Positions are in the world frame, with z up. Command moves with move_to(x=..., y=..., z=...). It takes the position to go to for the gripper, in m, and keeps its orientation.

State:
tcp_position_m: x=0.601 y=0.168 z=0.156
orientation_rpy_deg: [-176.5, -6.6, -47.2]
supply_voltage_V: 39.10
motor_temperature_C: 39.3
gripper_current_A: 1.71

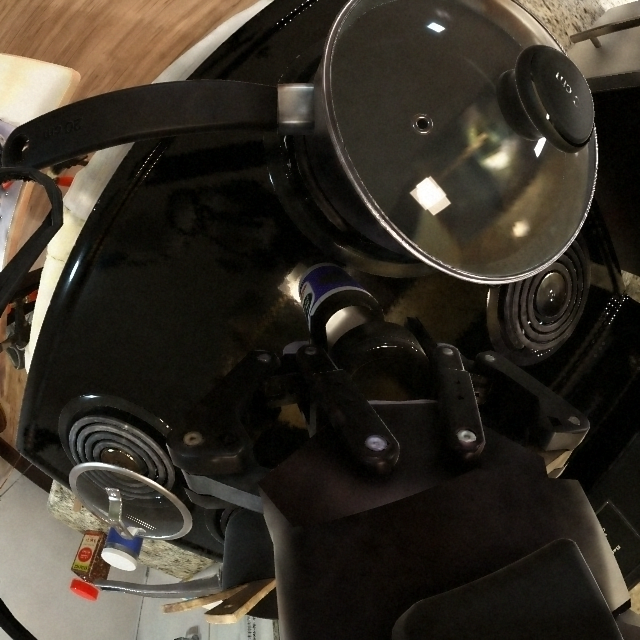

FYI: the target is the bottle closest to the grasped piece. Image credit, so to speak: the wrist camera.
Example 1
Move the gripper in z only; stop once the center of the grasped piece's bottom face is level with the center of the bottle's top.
move_to(x=0.601, y=0.168, z=0.122)

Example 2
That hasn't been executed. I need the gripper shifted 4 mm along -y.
move_to(x=0.601, y=0.164, z=0.156)
